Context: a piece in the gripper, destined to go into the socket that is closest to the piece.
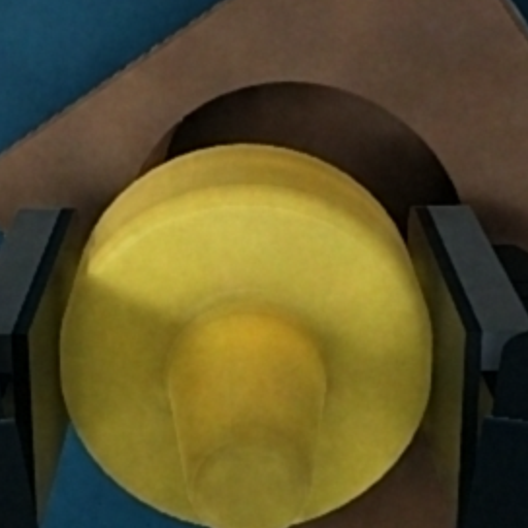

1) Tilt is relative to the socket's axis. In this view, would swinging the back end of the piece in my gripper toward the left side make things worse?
No

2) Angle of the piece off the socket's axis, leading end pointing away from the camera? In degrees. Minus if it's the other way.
-1

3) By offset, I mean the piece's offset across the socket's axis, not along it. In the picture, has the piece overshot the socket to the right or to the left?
It has overshot to the left.

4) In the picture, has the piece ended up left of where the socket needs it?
Yes

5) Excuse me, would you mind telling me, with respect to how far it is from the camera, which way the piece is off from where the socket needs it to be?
Too far from the camera

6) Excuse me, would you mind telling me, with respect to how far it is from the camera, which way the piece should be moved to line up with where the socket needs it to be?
Nearer the camera

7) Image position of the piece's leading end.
(245, 306)

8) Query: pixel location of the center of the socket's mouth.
(292, 253)

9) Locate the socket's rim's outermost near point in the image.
(353, 92)

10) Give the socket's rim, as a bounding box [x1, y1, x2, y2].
[122, 82, 468, 417]

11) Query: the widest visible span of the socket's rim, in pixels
351

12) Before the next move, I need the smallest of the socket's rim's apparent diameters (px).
331

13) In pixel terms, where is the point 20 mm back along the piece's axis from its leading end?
(247, 386)

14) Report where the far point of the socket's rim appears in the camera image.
(235, 404)

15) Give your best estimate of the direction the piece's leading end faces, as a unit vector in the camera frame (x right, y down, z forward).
[0.00, -0.25, 0.97]

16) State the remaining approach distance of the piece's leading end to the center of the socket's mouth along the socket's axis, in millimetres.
12.1 mm

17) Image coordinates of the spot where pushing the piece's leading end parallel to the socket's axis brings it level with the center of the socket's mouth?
(258, 274)

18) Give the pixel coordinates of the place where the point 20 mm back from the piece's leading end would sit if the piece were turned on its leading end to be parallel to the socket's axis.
(218, 372)
